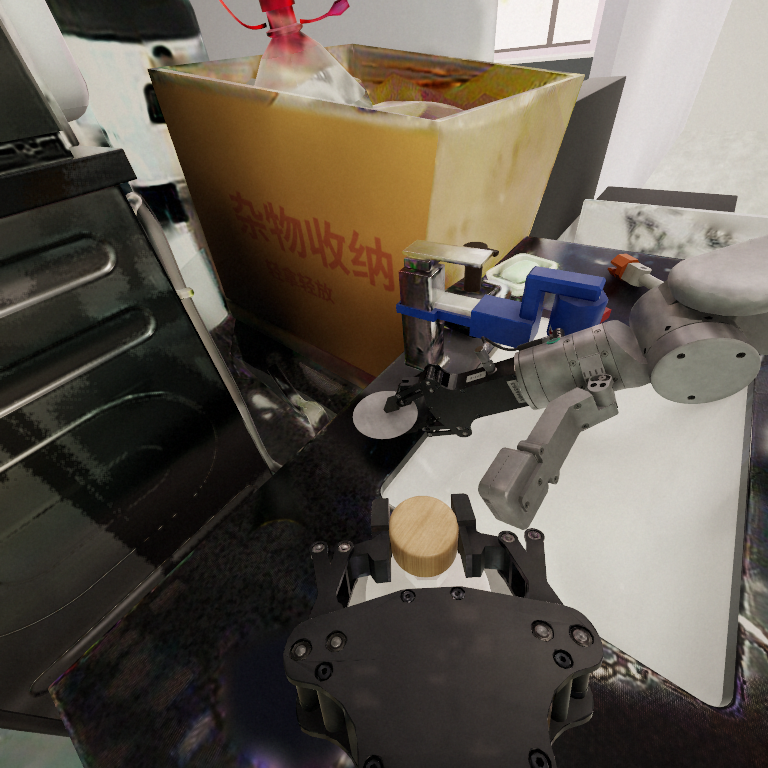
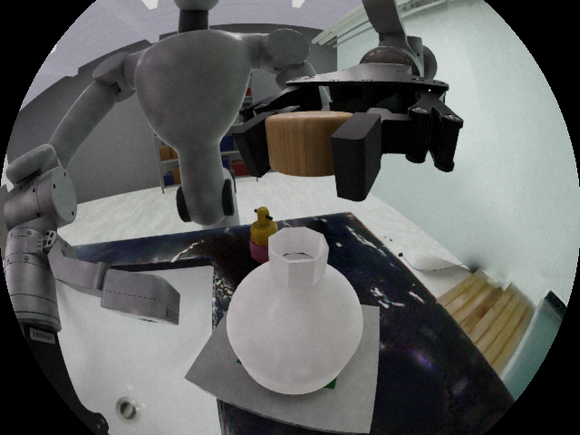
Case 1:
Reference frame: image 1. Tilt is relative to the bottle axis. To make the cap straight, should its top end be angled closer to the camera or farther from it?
It should be angled closer to the camera.

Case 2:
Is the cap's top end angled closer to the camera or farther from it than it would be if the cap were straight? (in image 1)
It's angled farther from the camera.

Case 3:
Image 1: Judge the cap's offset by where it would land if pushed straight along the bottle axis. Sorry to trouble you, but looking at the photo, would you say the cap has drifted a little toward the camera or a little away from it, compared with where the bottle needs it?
toward
